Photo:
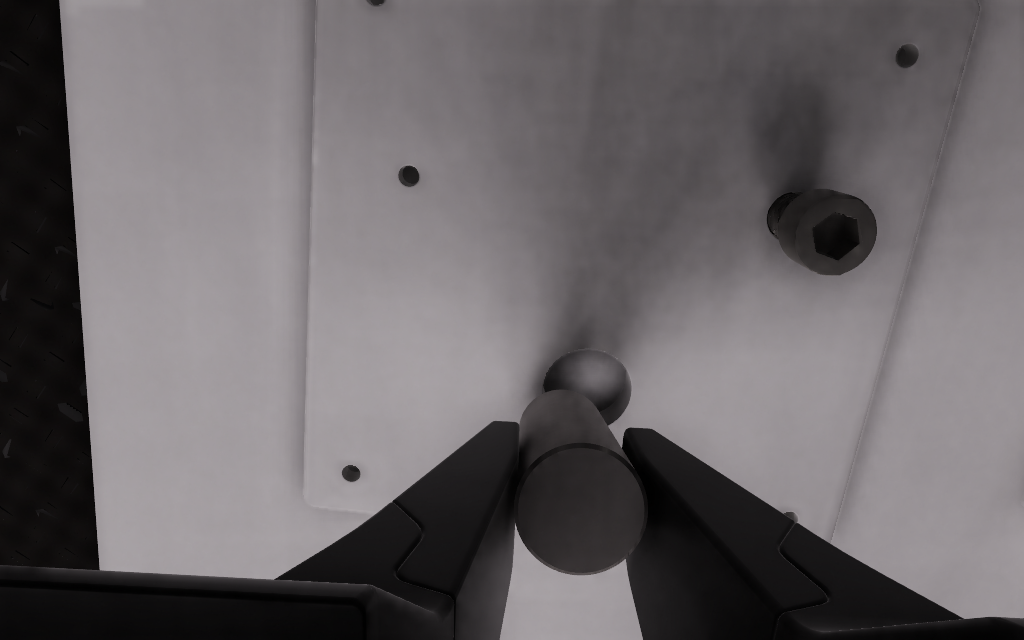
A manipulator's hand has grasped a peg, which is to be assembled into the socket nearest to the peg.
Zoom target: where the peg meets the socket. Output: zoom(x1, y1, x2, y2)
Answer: zoom(310, 130, 820, 640)
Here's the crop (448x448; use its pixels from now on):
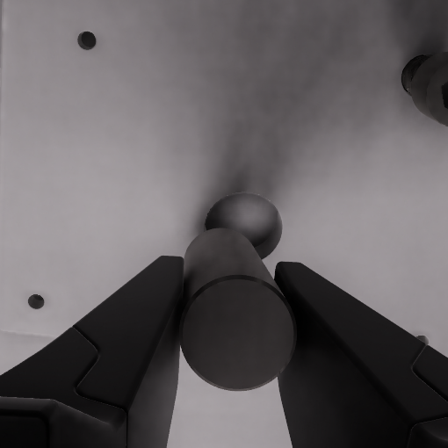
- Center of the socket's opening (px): [243, 228]

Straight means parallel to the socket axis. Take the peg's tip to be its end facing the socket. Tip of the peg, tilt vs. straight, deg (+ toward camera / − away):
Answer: -14.8°

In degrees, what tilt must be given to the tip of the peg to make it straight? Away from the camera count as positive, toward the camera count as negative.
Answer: -14.8°
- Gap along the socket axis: 6.7 mm
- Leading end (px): [220, 264]
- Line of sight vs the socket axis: 23.2°

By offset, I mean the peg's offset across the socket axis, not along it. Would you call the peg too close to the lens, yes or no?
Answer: No

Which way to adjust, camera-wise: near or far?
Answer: Near.
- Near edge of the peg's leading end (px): [214, 228]
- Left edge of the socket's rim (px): [204, 235]
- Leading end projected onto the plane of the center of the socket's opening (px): [219, 251]

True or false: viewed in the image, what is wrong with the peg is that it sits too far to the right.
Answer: False

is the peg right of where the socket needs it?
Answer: no
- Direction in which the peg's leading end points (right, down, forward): [0.02, -0.03, 1.00]

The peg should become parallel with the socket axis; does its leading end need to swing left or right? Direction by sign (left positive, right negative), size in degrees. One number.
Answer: -2.2

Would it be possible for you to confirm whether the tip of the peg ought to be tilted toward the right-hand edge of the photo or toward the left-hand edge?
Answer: It ought to be tilted toward the right-hand edge.
